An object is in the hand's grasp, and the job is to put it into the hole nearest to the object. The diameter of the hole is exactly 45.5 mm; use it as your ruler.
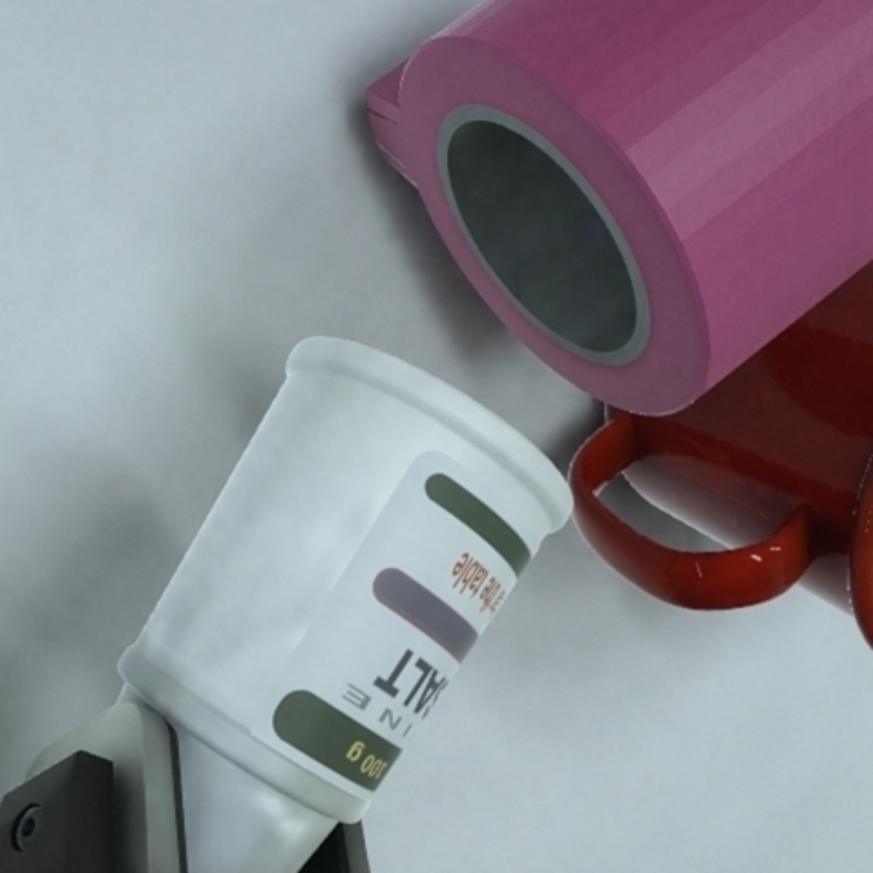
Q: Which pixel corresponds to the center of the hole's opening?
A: (536, 241)
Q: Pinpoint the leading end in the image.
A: (433, 425)
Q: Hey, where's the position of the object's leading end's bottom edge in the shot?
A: (562, 513)
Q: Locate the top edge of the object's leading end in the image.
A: (303, 336)
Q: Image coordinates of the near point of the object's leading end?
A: (479, 397)
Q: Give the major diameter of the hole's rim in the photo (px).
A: 275
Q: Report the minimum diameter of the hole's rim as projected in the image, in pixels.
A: 119
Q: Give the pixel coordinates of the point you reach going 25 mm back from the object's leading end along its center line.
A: (338, 573)
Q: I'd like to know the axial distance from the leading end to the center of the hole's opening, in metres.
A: 0.0386
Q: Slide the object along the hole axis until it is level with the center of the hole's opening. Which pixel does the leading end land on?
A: (638, 267)
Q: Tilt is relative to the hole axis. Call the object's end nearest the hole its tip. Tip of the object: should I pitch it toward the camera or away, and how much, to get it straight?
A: Toward, 3°
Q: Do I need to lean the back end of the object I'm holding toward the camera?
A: No.
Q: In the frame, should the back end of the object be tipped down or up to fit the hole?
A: up
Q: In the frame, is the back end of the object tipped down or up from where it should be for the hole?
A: down
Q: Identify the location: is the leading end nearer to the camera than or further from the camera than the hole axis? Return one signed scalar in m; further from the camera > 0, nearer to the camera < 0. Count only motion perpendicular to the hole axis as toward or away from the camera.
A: -0.0220
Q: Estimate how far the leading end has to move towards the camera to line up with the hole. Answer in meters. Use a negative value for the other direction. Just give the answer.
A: -0.0220
